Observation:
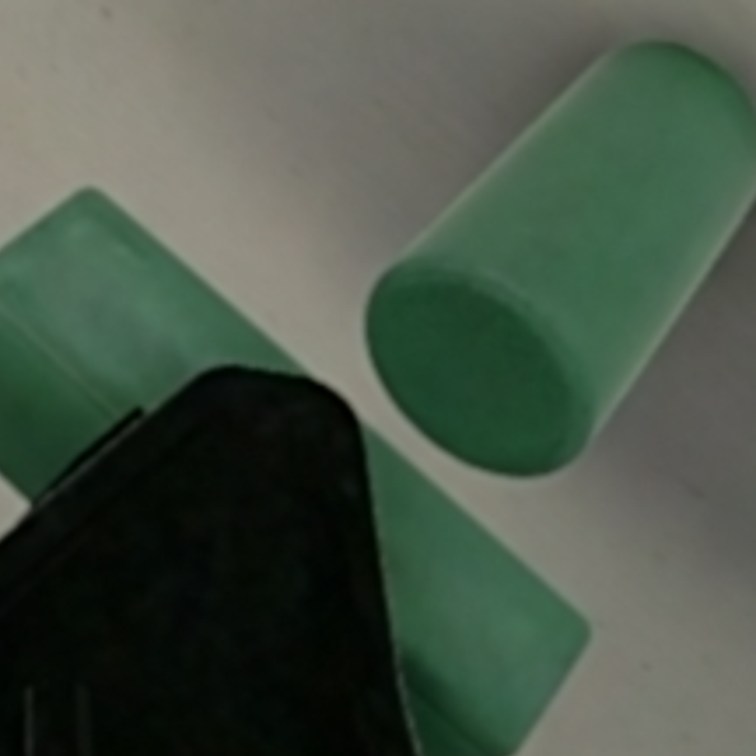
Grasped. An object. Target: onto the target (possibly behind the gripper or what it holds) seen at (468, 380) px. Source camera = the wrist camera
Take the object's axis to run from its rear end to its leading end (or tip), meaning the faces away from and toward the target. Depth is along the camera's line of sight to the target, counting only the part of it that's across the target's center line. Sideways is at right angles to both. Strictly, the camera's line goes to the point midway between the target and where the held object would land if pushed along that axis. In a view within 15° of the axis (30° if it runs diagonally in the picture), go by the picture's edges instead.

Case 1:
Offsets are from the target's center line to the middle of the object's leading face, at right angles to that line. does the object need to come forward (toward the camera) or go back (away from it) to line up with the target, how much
back, 4 mm
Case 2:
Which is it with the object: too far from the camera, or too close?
Too close to the camera, 4 mm.
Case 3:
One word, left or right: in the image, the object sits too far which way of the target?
left
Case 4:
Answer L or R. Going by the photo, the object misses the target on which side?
L
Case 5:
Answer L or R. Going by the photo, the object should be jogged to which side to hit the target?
R
